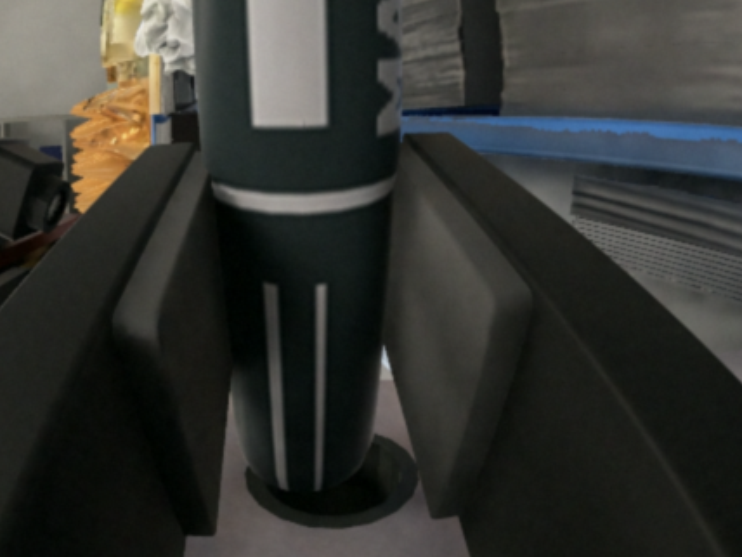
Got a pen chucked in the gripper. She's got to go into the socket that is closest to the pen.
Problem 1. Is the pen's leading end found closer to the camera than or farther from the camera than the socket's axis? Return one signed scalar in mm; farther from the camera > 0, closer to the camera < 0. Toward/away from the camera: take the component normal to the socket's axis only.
+1.7
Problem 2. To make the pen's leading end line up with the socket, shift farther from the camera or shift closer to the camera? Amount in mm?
1.7 mm closer
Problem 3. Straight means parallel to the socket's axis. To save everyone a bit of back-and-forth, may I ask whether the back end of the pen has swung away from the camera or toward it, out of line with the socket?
Toward
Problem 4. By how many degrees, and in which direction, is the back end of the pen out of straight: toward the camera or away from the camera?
14.6°, toward the camera
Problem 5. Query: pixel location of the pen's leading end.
(305,443)
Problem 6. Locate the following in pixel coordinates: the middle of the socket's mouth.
(332,471)
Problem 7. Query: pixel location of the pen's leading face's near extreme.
(302,493)
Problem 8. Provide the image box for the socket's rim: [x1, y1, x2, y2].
[262, 435, 401, 515]
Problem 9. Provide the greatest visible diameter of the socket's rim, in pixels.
139
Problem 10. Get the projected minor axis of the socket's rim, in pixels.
81
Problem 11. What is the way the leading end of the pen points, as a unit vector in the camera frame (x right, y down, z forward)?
[0.03, 0.93, 0.37]
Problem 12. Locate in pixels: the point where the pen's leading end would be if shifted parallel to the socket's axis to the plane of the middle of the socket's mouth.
(305,465)
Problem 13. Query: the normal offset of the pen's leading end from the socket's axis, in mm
4.9
